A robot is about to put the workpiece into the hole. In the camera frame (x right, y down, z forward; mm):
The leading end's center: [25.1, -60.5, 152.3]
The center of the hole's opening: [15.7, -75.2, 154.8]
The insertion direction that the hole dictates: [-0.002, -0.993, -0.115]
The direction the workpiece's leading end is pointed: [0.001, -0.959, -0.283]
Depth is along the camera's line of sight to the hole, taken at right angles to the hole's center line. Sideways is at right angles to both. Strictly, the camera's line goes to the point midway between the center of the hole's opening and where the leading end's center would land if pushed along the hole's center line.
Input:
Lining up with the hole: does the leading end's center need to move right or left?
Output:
Left
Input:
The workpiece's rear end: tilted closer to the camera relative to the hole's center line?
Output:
No
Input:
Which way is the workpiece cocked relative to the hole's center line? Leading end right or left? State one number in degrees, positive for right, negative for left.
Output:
1
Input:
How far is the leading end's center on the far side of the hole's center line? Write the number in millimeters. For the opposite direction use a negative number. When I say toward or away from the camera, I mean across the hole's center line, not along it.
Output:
-3.0
